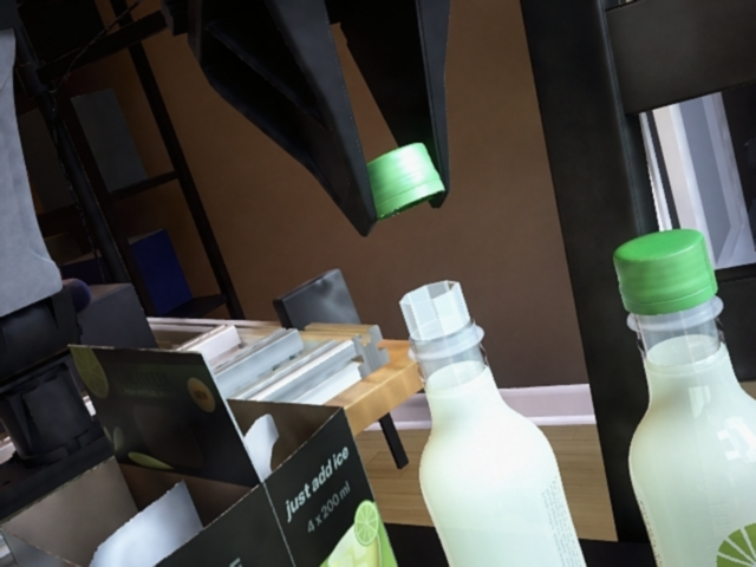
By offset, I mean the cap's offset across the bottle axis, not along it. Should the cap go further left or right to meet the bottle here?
left
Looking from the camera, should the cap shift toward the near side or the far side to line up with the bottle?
Far side
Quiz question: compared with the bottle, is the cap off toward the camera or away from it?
Toward it
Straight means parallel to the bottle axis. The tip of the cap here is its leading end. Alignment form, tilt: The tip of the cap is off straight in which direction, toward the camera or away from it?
The tip is off straight by 12° toward the camera.
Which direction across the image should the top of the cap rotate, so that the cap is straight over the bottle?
Right
